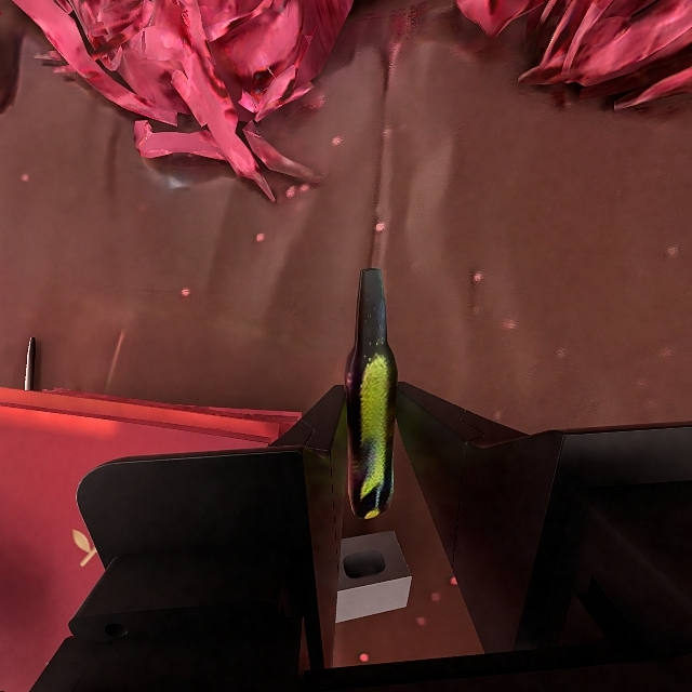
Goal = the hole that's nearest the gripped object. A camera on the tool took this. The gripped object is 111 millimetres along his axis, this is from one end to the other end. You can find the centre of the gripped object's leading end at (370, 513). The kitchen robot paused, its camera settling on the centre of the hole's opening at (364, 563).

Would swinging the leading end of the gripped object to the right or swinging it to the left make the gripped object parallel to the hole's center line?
Left

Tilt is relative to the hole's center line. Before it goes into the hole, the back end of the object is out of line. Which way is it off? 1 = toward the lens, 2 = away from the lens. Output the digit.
1

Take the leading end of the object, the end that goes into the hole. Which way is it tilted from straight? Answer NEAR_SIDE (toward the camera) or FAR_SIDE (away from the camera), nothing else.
FAR_SIDE
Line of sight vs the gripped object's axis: 34°
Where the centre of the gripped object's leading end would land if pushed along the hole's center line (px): (365, 564)
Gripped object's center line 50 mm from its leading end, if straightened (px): (380, 420)
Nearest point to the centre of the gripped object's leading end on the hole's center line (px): (369, 512)
